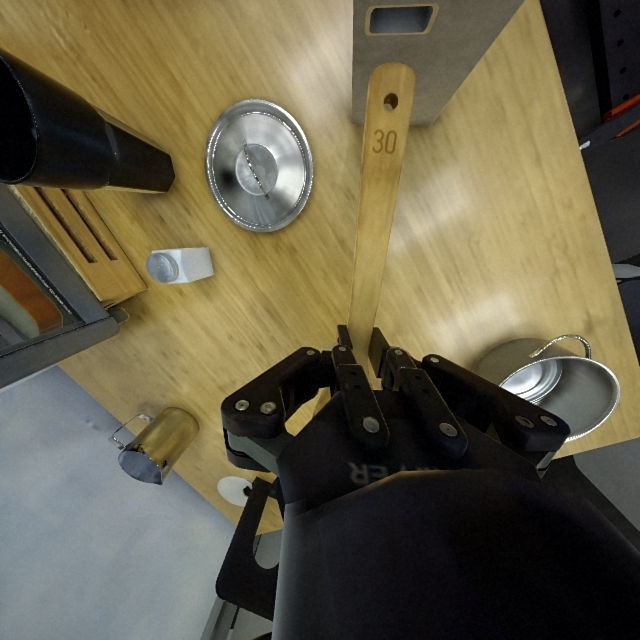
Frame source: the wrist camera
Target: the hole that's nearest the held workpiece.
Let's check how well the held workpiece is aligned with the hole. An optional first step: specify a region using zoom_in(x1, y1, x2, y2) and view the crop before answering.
zoom_in(260, 0, 580, 320)
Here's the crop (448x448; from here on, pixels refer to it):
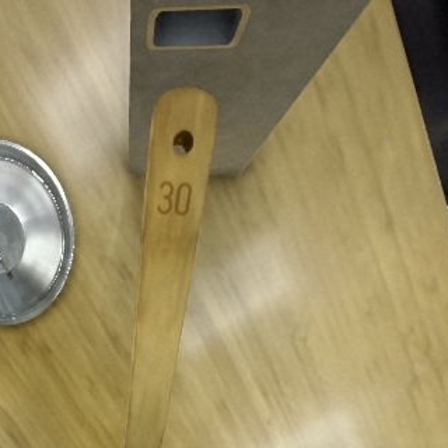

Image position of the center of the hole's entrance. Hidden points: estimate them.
(195, 29)

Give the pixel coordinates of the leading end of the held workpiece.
(187, 93)

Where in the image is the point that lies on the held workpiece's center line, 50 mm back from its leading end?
(166, 245)

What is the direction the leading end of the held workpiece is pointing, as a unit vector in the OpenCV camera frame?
[0.07, -0.94, -0.33]

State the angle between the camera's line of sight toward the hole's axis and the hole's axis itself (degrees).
58.5 degrees

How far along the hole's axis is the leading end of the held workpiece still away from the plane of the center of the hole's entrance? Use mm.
16 mm

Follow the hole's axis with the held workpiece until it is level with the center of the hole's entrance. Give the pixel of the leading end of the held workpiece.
(195, 33)

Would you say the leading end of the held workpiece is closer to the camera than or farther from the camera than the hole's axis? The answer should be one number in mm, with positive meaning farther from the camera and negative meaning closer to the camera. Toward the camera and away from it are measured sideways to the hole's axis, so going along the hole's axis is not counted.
2

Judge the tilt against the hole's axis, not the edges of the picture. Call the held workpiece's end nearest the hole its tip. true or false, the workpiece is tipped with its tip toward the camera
false

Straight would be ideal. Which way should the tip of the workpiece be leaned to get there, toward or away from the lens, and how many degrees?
Toward the lens, 2.5°

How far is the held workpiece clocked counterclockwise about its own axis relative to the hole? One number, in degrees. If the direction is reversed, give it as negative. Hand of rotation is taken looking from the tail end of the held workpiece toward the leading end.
-6.9

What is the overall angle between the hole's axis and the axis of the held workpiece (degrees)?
2.5 degrees
